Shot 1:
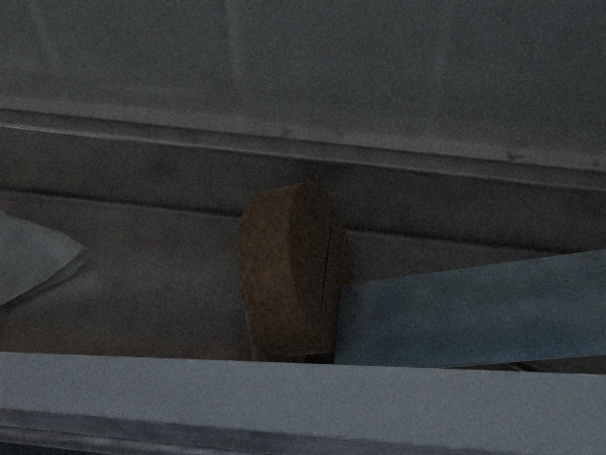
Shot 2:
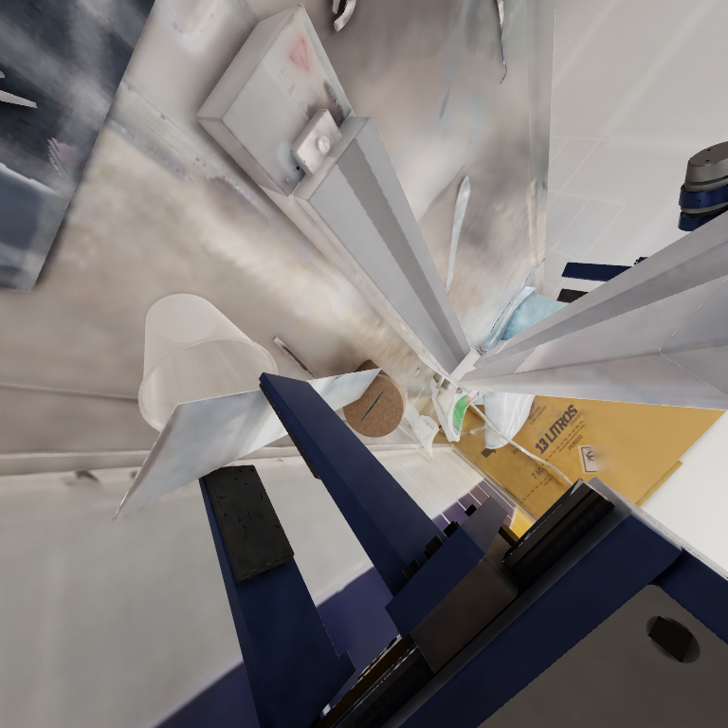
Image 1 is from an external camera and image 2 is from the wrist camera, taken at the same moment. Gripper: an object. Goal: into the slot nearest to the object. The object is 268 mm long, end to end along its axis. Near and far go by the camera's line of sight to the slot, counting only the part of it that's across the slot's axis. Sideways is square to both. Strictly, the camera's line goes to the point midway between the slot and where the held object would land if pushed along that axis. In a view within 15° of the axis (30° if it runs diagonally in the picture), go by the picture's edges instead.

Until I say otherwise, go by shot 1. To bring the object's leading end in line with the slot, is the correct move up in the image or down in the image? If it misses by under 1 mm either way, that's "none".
Up

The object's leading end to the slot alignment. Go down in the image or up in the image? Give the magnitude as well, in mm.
Up, 30.2 mm

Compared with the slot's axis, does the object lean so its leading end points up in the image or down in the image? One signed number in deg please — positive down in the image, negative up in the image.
-1

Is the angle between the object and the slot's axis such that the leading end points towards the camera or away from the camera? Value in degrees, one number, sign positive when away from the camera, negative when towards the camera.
-1

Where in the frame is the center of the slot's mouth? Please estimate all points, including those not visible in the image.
[325, 265]

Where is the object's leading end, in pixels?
[337, 328]

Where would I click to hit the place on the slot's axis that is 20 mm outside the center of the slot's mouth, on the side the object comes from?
[365, 258]

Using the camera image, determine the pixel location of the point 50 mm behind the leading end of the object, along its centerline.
[443, 317]

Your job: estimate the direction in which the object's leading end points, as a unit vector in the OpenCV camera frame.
[-0.91, 0.16, 0.37]

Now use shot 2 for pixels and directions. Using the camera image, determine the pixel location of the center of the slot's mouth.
[372, 406]

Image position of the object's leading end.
[370, 383]

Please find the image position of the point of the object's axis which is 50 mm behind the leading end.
[358, 387]

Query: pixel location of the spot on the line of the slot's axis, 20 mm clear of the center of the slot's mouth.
[368, 409]

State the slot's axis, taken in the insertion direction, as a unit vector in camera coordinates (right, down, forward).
[0.27, -0.04, 0.96]

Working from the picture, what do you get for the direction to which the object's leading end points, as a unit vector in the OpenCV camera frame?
[0.29, -0.02, 0.96]

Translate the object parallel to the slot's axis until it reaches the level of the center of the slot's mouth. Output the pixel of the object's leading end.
[370, 383]

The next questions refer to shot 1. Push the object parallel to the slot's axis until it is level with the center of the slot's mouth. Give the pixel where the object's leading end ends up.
[336, 328]
